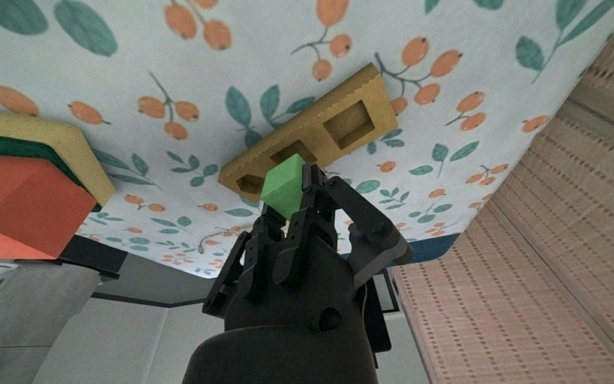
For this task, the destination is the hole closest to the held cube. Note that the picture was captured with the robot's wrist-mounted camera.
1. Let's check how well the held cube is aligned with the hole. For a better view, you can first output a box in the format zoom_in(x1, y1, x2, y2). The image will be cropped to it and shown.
zoom_in(220, 120, 360, 260)
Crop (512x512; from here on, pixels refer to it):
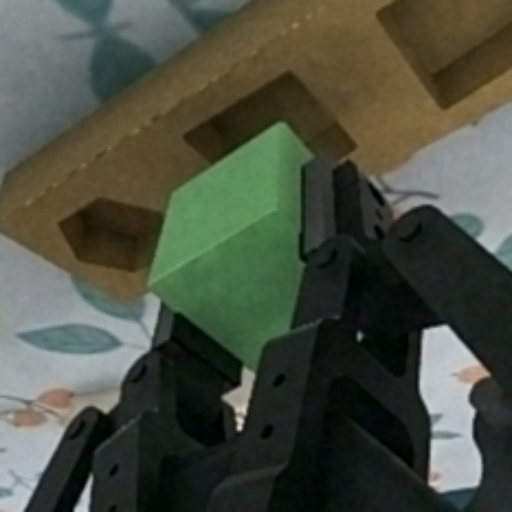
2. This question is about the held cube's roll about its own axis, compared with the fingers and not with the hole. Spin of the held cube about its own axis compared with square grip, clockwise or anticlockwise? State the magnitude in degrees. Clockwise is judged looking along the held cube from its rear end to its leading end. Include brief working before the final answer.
Across its leading end, its midline runs from x=217, y=238 to x=327, y=169
Square in the fingers, that would run from x=218, y=240 to x=325, y=167
So it's rolled about 2° clockwise
=> clockwise, 2°
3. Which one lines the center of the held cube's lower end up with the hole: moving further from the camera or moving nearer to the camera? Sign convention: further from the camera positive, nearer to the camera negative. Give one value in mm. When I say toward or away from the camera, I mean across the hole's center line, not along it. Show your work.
Leading end at x=270, y=205, hole at x=274, y=145
Gap along the axis ≈ 26.4 mm
Pushed straight in, it lands at x=266, y=138
Its miss has a component of 7.2 px nearer to the camera
Scale that way ≈ 2.59 px/mm
Offset = 7.2 / 2.59 = 2.8 mm
=> 2.8
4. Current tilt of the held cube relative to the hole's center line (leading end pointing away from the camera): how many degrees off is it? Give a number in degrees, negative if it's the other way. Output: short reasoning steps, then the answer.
If it were straight, the held cube would be seen about 47° from end-on
It's seen about 35° from end-on
Its rear end leans 47 - 35 = 12° nearer to the camera, so its leading end points further from the camera
=> 12
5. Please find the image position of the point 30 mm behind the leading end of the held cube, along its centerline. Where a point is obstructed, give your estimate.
x=264, y=279
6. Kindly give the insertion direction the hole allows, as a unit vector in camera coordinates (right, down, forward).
[-0.08, -0.78, 0.62]
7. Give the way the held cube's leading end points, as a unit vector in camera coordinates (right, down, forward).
[-0.01, -0.64, 0.77]
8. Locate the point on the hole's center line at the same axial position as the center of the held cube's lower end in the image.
x=278, y=212
